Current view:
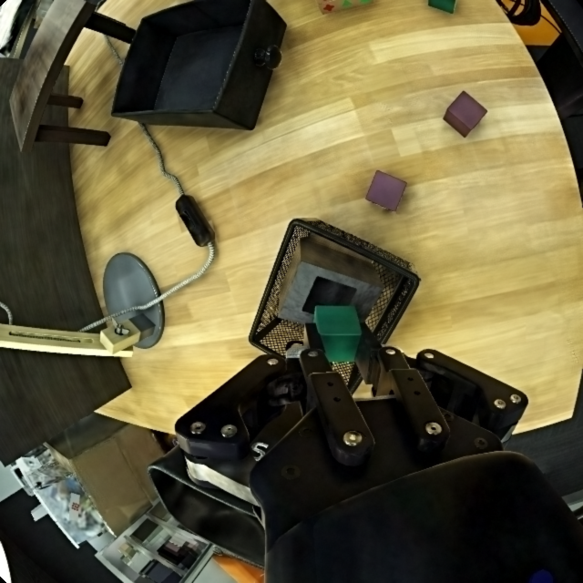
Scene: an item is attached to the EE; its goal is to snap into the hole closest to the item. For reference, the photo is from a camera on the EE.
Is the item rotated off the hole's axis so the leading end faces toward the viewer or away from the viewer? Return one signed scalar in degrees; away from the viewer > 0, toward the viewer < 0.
-5.6
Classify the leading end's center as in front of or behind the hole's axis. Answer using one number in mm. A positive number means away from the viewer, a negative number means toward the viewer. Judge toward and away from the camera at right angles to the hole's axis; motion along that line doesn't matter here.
14.5
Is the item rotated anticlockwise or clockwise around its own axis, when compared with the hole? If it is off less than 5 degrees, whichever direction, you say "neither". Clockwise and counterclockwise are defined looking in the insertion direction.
anticlockwise
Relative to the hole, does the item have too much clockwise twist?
No.
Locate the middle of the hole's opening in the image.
x=329, y=300
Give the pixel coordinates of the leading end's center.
x=332, y=319
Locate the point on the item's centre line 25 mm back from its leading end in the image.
x=337, y=348
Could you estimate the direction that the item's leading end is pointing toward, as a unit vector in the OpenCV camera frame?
[-0.01, -0.61, 0.79]
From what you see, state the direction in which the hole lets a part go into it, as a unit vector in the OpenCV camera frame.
[0.01, -0.53, 0.85]
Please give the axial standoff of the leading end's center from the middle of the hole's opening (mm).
2.1 mm
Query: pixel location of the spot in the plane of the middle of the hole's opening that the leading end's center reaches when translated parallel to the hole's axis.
x=332, y=317
